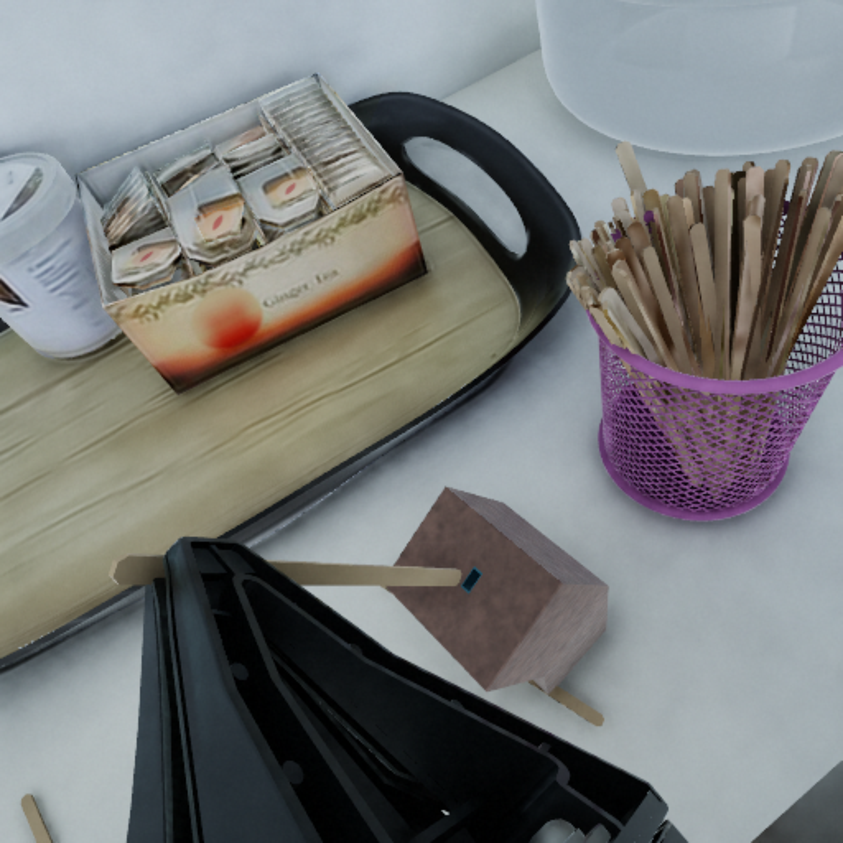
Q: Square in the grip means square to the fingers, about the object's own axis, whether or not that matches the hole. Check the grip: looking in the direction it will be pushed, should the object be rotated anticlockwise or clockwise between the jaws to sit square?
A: It should be rotated clockwise between the jaws.

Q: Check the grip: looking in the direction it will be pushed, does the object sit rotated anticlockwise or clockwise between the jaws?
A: It sits rotated anticlockwise between the jaws.
